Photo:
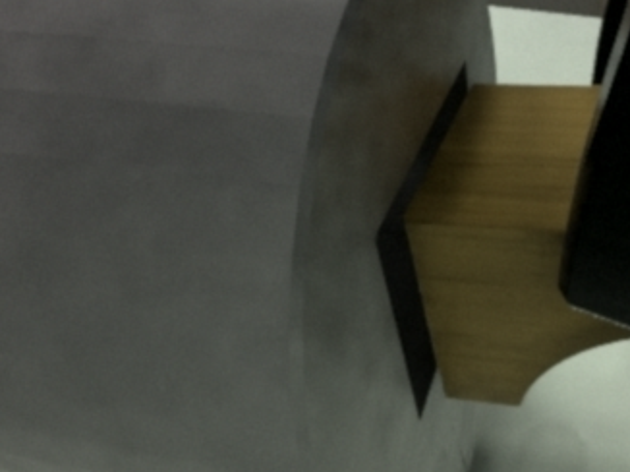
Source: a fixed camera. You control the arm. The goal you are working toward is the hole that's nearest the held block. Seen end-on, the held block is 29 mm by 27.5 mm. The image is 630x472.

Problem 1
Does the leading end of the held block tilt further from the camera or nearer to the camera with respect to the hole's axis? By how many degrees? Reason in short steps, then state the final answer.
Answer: If it were straight, the held block would be seen about 77° from end-on
It's seen about 75° from end-on
Its tail end leans 77 - 75 = 2° nearer to the camera, so its leading end points further from the camera
Final answer: Further, 2 degrees
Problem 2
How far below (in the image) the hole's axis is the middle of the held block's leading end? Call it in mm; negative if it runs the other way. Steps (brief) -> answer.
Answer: Leading end at (459,237), hole at (442,240)
Gap along the axis ≈ 1.3 mm
Pushed straight in, it lands at (449,236)
Its miss has a component of 4.7 px toward the top of the picture
Scale that way ≈ 8.19 px/mm
Offset = 4.7 / 8.19 = 0.6 mm
Final answer: -0.6
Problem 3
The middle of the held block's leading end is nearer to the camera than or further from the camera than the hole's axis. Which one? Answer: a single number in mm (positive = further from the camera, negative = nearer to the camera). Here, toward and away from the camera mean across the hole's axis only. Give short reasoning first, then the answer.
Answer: Leading end at (459,237), hole at (442,240)
Gap along the axis ≈ 1.3 mm
Pushed straight in, it lands at (449,236)
Its miss has a component of 5.7 px further from the camera
Scale that way ≈ 2.05 px/mm
Offset = 5.7 / 2.05 = 2.8 mm
Final answer: +2.8
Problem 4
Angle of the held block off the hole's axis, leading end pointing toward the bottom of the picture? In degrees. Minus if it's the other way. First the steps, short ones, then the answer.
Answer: Leading end at (459,237)
10 mm back along its center line: (538,243)
If it were straight, that would be at (538,247)
The difference has a component of 4.1 px toward the top of the picture
At about 8.24 px/mm, that's 4.1 / 8.24 = 0.5 mm
Its tail end leans asin(0.5 / 10) = 3° that way, so its leading end points toward the bottom of the picture
Final answer: +3
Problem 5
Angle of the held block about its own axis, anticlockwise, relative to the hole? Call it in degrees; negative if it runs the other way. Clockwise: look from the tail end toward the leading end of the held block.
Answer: -4
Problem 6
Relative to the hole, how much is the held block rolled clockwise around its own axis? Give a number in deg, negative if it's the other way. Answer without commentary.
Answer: +4
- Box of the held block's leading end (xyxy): [401, 81, 492, 400]
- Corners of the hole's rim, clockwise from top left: (465,57), (478,241), (419,423), (374,237)
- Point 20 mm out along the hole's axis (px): (610,260)
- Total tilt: 4 degrees
